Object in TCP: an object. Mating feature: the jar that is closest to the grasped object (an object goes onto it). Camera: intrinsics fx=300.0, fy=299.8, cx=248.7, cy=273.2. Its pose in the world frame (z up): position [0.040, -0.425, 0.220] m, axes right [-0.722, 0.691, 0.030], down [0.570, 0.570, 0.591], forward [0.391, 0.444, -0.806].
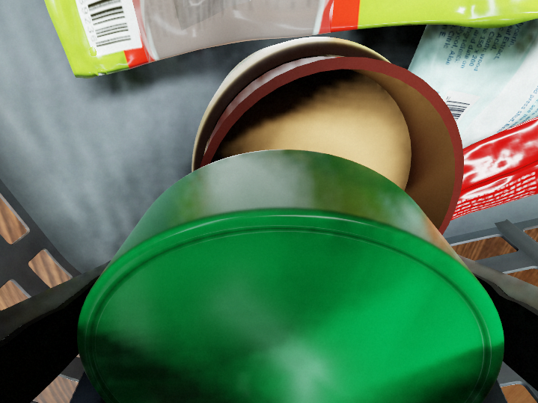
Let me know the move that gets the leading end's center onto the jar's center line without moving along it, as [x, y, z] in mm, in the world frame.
[-18.6, -2.8, 0.0]

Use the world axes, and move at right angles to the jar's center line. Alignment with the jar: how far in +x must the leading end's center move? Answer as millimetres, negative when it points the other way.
-18.6

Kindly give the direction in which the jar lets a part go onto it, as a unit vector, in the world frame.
[0.00, 0.00, -1.00]

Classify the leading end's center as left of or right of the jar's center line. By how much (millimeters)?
left, 15.8 mm

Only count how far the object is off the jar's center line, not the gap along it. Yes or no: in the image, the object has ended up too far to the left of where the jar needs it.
Yes

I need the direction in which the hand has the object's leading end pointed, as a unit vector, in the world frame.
[-0.09, 0.06, -0.99]

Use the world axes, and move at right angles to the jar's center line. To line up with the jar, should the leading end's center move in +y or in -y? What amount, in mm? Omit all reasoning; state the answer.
-y, 2.8 mm

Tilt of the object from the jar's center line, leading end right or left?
right

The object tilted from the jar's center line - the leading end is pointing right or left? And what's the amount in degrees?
right, 5.9 degrees

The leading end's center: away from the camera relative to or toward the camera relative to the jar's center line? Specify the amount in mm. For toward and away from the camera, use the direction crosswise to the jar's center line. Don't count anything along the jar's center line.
away, 10.2 mm

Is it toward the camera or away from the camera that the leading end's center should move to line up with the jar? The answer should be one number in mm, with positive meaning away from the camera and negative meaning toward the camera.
-10.2
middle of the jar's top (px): (324, 217)
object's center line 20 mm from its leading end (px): (276, 387)
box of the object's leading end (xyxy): [127, 149, 440, 389]
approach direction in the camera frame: [-0.03, -0.59, 0.81]
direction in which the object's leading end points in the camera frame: [0.07, -0.60, 0.79]
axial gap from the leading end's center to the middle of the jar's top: 12.8 mm
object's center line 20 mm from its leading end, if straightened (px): (289, 386)
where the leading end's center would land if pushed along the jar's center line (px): (271, 271)
